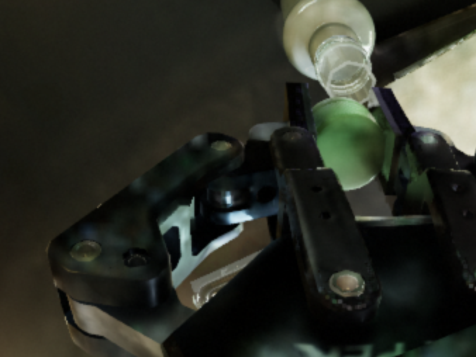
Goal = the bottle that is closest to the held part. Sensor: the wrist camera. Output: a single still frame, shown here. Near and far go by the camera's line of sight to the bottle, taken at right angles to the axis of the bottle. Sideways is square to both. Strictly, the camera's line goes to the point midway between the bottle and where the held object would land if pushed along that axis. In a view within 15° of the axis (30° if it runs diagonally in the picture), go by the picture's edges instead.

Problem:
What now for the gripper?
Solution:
Swing the held part's tail end 4° left and 9° away from the camera, pivoting on its leading end. Move the held part 10.7 mm right and 1.9 mm toward the camera. Then push it straight on.
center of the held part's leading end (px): (337,131)
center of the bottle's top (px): (350,85)
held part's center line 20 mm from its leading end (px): (346,150)
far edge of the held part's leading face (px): (349,162)
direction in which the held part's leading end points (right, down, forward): [0.02, -0.23, 0.97]
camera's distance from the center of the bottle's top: 19.8 cm
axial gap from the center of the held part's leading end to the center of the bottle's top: 28.7 mm
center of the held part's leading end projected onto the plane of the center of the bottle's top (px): (327,98)
